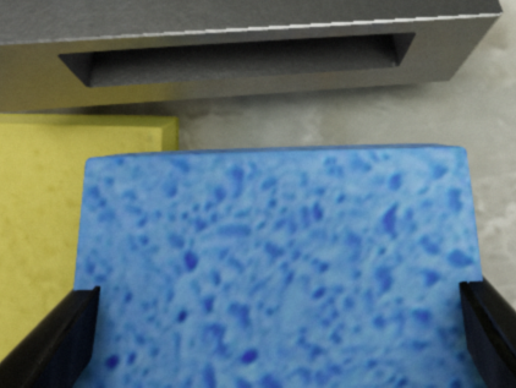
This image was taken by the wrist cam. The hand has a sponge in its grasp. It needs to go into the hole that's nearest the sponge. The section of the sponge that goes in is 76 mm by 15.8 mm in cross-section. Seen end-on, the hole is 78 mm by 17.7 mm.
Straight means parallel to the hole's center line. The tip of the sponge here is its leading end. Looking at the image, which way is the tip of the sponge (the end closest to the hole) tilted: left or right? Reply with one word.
right
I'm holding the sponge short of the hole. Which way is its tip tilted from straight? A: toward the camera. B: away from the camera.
A
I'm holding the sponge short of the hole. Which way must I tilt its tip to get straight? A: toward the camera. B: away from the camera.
B
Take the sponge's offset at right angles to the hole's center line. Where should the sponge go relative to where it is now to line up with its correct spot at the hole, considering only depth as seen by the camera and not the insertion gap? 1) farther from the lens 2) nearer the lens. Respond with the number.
2
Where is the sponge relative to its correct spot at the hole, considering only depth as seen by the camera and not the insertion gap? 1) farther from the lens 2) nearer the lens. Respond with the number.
1
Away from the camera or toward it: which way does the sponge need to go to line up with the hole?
toward
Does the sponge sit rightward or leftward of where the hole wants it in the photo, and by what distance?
Rightward, 6.7 mm
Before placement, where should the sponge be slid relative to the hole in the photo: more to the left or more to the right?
It should be slid more to the left.
